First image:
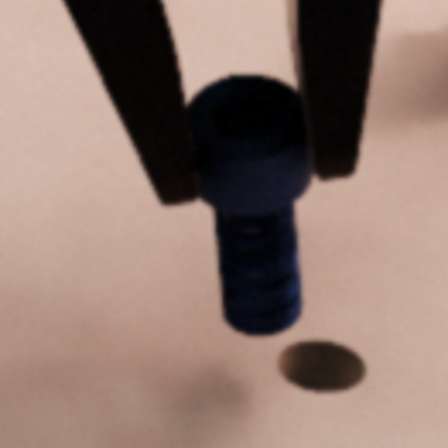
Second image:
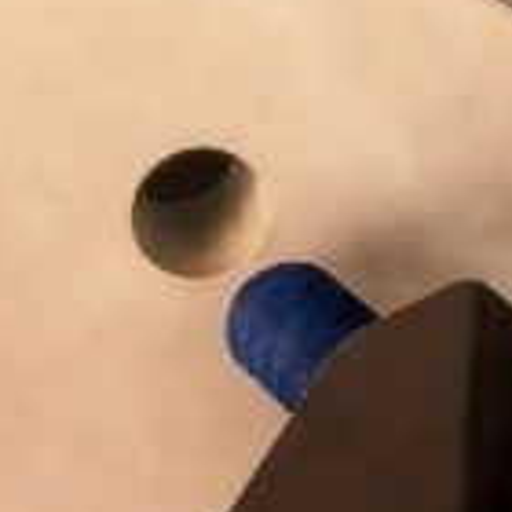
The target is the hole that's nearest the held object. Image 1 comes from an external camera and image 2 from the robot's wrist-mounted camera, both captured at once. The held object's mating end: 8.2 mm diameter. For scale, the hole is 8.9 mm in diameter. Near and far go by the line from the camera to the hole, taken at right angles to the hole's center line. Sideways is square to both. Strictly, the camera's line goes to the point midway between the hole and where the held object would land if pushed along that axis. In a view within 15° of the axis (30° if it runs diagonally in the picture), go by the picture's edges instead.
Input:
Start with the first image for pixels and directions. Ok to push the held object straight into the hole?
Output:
No. Tilt the held object's rear end 8° right and 11° farther from the camera, pivoting on its leading end. Move the held object 0.007 m right and 0.001 m farther from the camera. Then guide it straight in.
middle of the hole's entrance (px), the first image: [320, 365]
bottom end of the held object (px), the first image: [263, 311]
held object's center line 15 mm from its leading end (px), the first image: [255, 207]
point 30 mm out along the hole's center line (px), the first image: [352, 123]
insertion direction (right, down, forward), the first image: [-0.13, 0.83, 0.55]
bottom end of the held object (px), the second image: [281, 317]
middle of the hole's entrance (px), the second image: [201, 214]
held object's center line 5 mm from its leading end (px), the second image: [313, 346]
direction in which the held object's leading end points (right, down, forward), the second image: [-0.41, -0.28, 0.87]
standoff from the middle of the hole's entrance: 0.006 m
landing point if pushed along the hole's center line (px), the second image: [265, 281]
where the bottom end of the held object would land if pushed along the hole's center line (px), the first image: [257, 361]
